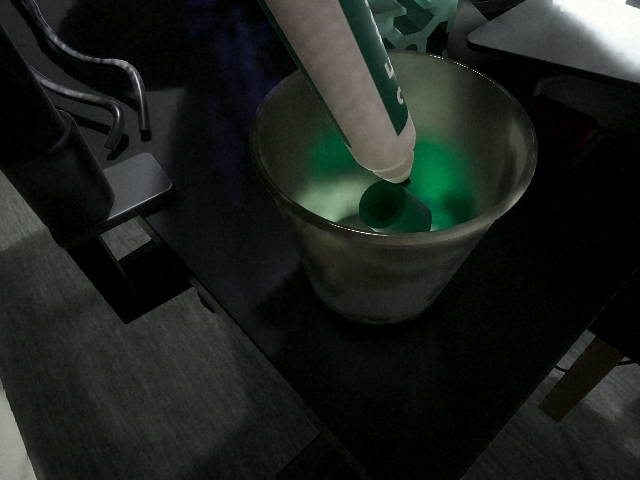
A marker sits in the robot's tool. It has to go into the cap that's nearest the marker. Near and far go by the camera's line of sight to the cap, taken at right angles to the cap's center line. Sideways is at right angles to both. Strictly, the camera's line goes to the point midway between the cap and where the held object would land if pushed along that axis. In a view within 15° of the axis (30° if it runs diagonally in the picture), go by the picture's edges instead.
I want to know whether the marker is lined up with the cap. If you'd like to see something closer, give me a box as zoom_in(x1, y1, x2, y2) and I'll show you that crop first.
zoom_in(330, 60, 520, 250)
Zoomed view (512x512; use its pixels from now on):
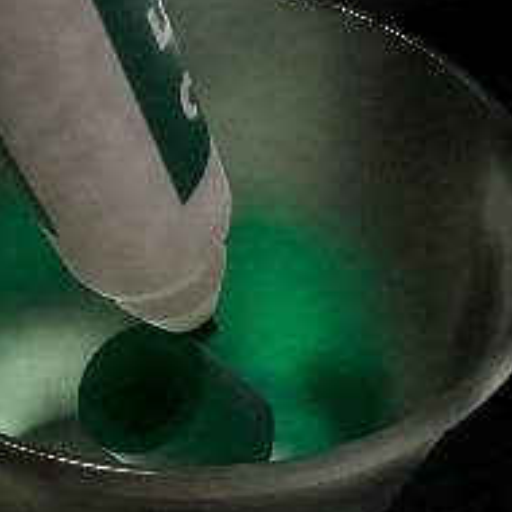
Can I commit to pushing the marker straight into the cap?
Not yet. Tilt the marker's tail end 10.1 deg toward the bottom of the picture and 2.9 deg further from the camera, pivoting on its leading end. Move the marker 9 mm toward the bottom of the picture and 5 mm further from the camera. Then push it straight in.
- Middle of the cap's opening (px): [138, 387]
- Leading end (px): [195, 330]
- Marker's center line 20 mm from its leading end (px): [144, 227]
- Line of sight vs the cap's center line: 34.2 deg
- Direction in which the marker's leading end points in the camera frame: [0.39, 0.39, 0.84]
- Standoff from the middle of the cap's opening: 6 mm
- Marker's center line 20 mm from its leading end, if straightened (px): [111, 248]
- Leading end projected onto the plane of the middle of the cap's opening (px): [216, 351]
